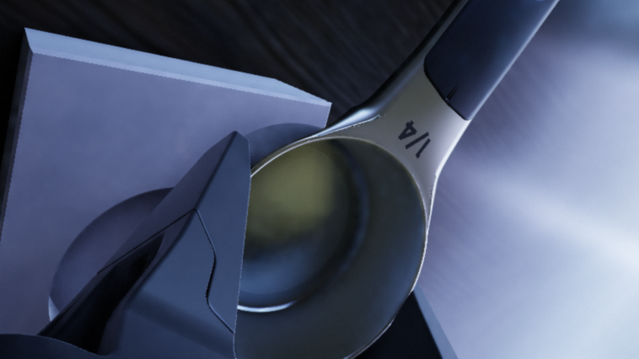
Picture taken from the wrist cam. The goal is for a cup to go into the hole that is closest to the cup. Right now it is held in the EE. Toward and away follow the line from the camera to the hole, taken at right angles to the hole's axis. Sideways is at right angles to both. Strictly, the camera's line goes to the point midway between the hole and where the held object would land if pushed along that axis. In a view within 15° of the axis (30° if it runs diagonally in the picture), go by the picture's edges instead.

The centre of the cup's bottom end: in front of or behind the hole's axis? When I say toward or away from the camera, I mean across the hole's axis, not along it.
In front

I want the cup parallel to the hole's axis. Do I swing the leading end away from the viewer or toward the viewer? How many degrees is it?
Toward, 6 degrees

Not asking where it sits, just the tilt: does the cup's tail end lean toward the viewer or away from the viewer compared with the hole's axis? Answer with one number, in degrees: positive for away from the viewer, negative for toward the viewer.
-6

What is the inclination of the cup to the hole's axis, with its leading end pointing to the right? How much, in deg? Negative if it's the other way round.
1

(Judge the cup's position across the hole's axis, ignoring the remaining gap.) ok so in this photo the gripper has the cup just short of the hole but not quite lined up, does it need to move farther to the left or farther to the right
farther to the left

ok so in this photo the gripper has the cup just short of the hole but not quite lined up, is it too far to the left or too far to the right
too far to the right
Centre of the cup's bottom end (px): (279, 218)
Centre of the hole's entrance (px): (163, 283)
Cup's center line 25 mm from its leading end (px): (324, 259)
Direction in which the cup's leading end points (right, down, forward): [-0.43, -0.19, 0.88]
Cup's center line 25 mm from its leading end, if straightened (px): (330, 265)
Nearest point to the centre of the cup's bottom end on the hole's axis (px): (177, 312)
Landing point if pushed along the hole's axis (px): (257, 198)
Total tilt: 6 degrees
